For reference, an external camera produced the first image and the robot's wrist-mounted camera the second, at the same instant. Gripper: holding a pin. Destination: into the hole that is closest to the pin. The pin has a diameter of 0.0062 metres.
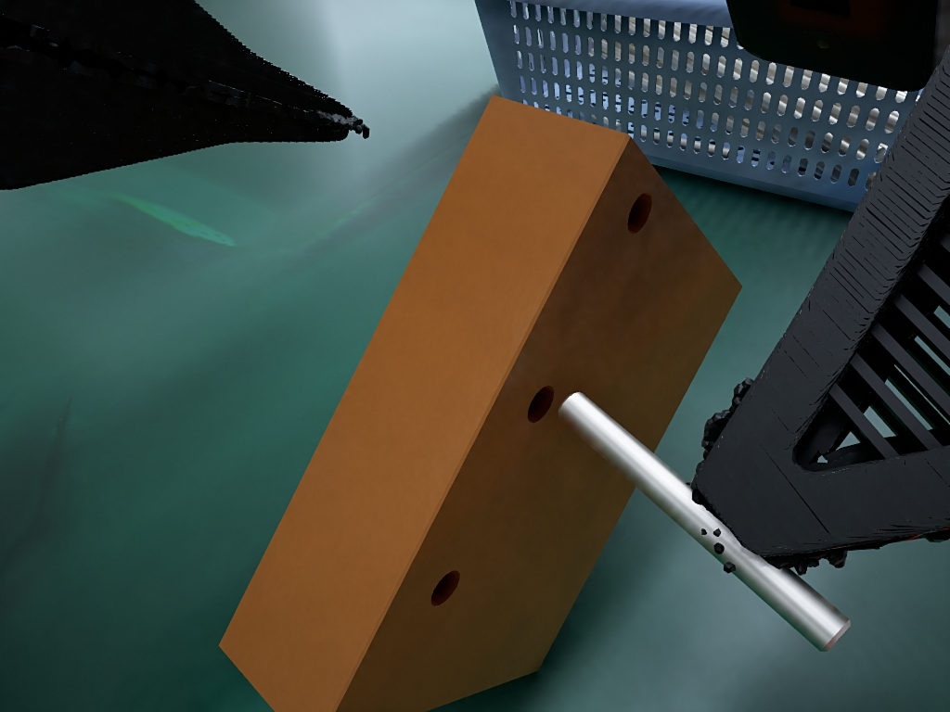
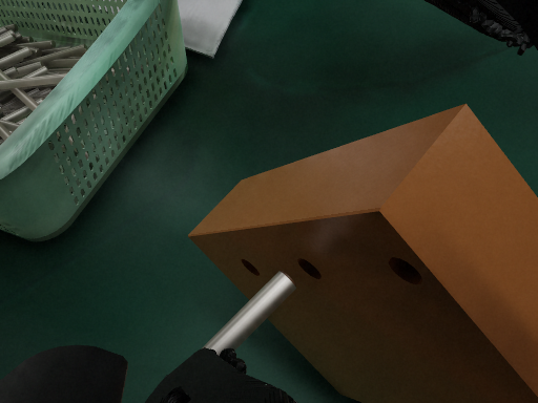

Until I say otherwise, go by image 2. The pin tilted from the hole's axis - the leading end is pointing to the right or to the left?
right
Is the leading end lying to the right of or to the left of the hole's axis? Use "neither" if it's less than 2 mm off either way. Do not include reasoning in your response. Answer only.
left
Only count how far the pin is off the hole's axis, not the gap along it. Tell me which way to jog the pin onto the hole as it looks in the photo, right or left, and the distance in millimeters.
Right, 2.4 millimeters
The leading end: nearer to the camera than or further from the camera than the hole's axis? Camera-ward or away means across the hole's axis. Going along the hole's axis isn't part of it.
nearer
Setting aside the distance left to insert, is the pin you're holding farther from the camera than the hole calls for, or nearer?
Nearer
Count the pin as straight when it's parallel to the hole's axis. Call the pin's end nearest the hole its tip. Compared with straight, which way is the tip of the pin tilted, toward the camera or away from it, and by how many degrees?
Toward the camera, 10°
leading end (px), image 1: (568,403)
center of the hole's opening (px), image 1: (540,404)
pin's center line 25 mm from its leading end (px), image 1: (674,496)
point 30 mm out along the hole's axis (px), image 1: (679,483)
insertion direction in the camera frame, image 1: [-0.73, -0.41, 0.55]
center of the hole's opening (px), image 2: (309,268)
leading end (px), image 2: (289,278)
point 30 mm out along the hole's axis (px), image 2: (235,357)
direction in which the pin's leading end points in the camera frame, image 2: [0.71, -0.68, 0.19]
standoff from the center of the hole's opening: 6.8 mm
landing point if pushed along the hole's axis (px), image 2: (305,258)
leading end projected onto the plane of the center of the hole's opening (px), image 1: (539,387)
